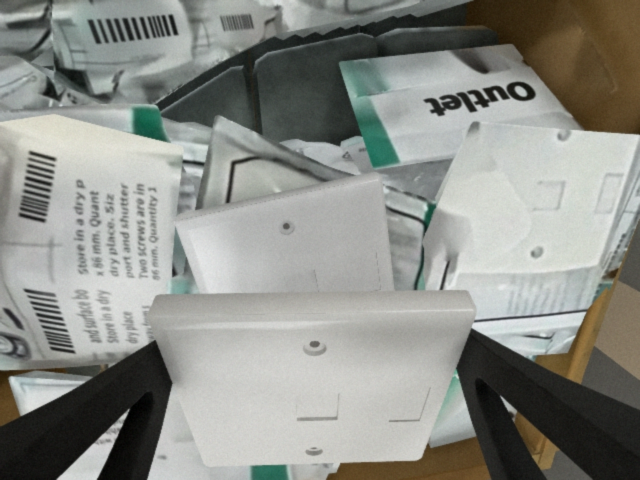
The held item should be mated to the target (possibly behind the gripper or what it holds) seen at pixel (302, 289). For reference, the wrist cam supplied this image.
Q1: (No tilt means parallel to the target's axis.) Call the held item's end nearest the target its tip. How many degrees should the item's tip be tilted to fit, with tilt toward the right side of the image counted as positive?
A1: -9°

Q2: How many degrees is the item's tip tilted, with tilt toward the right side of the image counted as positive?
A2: 9°

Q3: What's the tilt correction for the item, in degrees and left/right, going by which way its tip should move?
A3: 9° left

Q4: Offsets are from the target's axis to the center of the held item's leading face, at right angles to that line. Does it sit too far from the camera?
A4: Yes.

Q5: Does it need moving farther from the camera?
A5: No.

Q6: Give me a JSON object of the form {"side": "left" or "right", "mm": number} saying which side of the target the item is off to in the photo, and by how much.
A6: {"side": "left", "mm": 3.7}

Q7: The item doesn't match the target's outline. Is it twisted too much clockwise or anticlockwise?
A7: clockwise

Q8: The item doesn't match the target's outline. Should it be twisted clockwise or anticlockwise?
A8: anticlockwise

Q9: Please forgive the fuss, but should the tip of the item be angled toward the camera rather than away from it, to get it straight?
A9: No

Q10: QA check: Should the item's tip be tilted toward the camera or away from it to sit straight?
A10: The tip should be tilted 13° away from the camera.

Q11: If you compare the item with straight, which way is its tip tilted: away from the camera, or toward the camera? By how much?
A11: Toward the camera, 13 degrees
